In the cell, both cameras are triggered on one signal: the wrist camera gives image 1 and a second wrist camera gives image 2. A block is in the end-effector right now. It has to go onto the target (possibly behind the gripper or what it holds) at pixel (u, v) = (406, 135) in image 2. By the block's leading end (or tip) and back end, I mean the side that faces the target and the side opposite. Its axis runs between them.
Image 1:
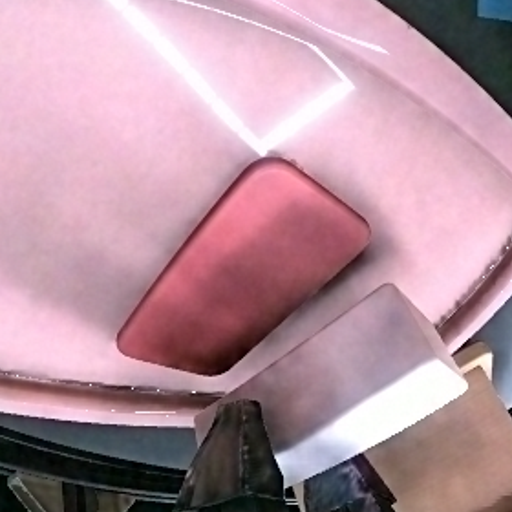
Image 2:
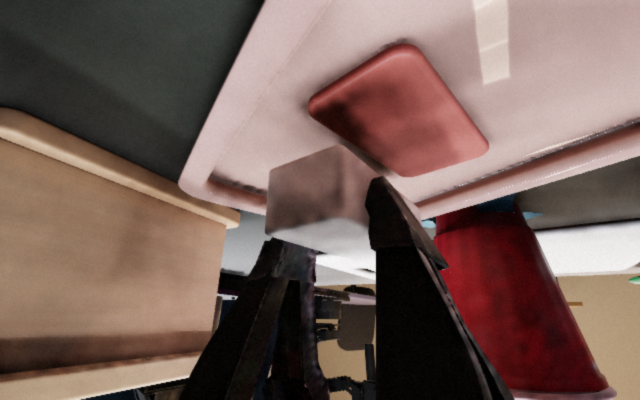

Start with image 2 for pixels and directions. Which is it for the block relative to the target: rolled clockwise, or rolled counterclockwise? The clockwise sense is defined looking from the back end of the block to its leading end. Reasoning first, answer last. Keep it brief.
Across its leading end, its midline runs from (325, 197) to (388, 180)
Matched to the target, that would run from (328, 198) to (386, 178)
So it's rolled about 7° clockwise
Answer: clockwise
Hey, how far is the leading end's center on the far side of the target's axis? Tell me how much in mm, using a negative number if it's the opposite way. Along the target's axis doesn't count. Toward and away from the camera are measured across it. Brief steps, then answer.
Image 2: leading end at (355, 189), target at (406, 135)
Image 1: leading end at (307, 370), target at (235, 298)
Let g be the gap along the axis, d the offset away from image 2's camera, and s the offset to the right in image 2
s ≈ -21.8 mm
In image 2 it looks 18.9 mm out along the axis: 0.85 g + 0.53 d + 0.05 s = 18.9
In image 1 it looks 15.1 mm across the axis (right is positive): 0.97 d - 0.22 s = 15.1
Solving: g = 16.9 mm, d = 10.6 mm
Answer: 10.6
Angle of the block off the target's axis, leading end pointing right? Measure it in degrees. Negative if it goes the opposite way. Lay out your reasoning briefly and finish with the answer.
Leading end at (355, 189)
20 mm back along its center line: (357, 235)
If it were straight, that would be at (356, 235)
The difference has a component of 1.1 px right
At about 2.54 px/mm, that's 1.1 / 2.54 = 0.4 mm
Its back end leans asin(0.4 / 20) = 1° that way, so its leading end points left
Answer: -1
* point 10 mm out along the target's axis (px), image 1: (242, 326)
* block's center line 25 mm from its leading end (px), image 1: (335, 447)
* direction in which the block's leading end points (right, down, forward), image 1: [-0.28, -0.70, 0.66]
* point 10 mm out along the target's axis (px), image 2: (408, 157)
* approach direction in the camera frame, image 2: [0.02, -0.93, 0.36]
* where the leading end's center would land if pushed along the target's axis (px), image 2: (354, 153)
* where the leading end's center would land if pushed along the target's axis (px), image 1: (291, 325)
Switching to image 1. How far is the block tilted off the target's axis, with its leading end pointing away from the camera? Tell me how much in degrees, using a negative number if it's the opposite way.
1
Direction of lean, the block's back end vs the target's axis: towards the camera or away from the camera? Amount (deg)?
towards, 1°
